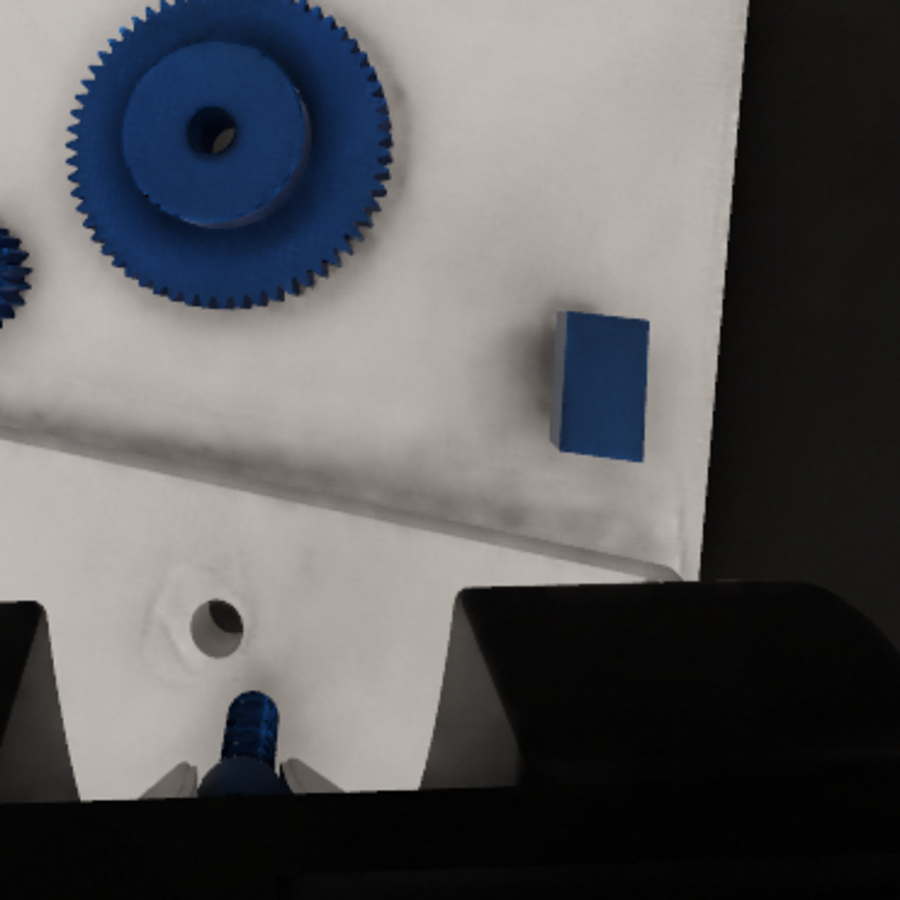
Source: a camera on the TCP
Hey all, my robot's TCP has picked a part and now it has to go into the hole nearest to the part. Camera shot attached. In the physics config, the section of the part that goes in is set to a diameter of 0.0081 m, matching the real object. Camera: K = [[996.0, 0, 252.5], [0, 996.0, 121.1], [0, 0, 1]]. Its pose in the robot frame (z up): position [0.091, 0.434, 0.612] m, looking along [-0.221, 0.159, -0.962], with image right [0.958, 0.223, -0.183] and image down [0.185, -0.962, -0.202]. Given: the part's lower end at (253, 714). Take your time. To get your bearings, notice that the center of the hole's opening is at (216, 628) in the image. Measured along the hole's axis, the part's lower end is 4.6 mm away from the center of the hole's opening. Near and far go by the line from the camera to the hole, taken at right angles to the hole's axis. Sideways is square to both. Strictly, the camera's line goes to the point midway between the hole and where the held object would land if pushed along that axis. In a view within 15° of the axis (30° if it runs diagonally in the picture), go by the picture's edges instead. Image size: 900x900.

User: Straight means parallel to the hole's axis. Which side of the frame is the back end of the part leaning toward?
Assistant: Right
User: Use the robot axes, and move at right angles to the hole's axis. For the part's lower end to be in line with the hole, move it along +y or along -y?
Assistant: +y
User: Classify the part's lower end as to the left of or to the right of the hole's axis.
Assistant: Right
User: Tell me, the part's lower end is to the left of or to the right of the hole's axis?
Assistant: Right
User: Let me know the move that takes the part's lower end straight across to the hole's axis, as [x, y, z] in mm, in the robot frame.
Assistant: [-9.4, 9.1, 0.0]
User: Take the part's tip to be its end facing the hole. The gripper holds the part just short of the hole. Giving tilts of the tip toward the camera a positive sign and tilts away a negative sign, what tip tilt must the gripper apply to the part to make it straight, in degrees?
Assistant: -7°
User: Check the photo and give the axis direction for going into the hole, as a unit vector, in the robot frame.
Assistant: [0.00, 0.00, -1.00]
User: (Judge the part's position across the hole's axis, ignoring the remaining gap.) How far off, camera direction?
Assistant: 5.3 mm too far from the camera.
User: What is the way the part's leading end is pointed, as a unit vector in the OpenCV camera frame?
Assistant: [0.07, 0.00, 1.00]
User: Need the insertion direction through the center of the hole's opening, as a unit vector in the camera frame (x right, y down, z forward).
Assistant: [0.18, 0.20, 0.96]
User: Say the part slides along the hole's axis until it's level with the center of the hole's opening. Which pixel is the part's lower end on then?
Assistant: (258, 703)
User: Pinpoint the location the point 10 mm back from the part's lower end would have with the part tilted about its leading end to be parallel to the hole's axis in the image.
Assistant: (241, 739)
